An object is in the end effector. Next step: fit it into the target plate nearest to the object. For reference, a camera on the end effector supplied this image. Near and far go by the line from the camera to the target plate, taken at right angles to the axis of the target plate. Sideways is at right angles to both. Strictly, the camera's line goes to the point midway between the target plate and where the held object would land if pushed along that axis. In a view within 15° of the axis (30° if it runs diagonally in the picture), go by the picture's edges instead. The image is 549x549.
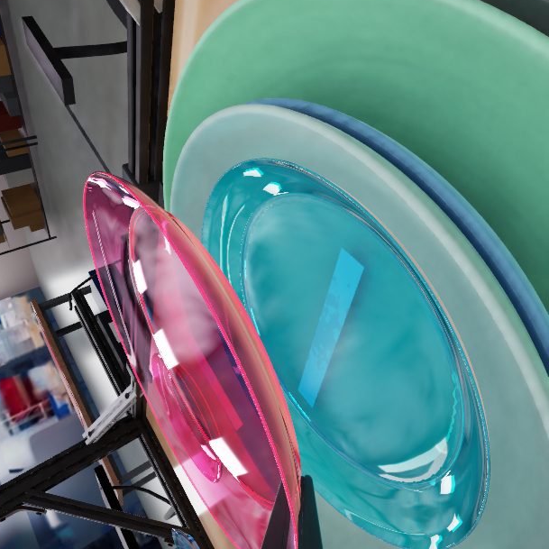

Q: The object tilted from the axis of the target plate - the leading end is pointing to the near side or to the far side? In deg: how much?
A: near side, 1°

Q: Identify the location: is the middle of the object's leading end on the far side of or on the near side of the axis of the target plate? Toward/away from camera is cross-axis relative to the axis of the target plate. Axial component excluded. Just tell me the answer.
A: far side

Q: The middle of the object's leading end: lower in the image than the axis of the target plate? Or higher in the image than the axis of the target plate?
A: higher

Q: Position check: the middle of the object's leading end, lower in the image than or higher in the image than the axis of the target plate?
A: higher
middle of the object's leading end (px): [200, 356]
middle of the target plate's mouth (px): [290, 373]
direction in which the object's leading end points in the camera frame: [0.81, -0.36, 0.46]
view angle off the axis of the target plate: 64°
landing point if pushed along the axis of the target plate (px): [250, 331]
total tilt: 2°
